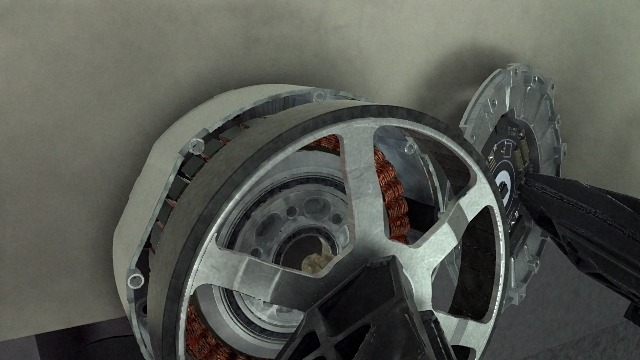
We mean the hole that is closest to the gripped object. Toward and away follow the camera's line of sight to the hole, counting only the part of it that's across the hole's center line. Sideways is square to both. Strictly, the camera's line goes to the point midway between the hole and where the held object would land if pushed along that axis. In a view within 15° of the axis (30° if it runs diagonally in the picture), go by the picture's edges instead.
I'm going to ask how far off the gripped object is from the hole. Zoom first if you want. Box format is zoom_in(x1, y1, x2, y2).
zoom_in(240, 190, 380, 330)
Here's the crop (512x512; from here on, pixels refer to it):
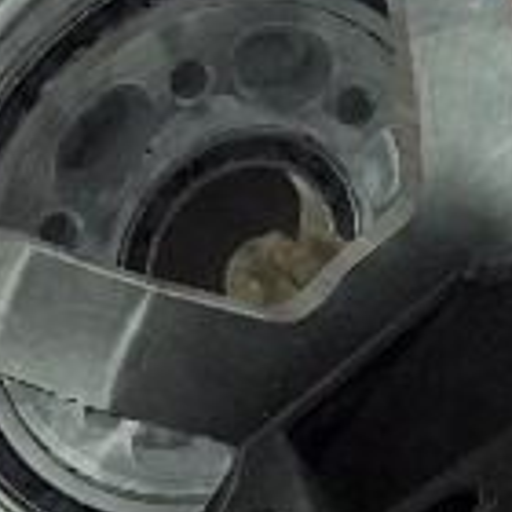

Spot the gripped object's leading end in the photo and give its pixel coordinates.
(263, 274)

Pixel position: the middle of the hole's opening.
(244, 262)

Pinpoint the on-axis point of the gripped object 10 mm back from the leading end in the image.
(332, 326)

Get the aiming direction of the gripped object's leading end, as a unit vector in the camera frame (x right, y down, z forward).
[-0.47, -0.20, 0.86]

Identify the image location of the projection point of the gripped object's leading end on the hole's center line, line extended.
(306, 307)

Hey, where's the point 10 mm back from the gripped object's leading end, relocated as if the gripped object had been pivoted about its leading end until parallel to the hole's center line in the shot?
(335, 327)

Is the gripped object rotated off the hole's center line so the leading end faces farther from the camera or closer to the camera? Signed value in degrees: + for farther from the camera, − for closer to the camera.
+1

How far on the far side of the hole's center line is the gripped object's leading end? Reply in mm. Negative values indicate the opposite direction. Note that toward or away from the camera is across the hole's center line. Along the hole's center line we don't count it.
-4.7

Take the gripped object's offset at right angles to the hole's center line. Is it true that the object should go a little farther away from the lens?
Yes
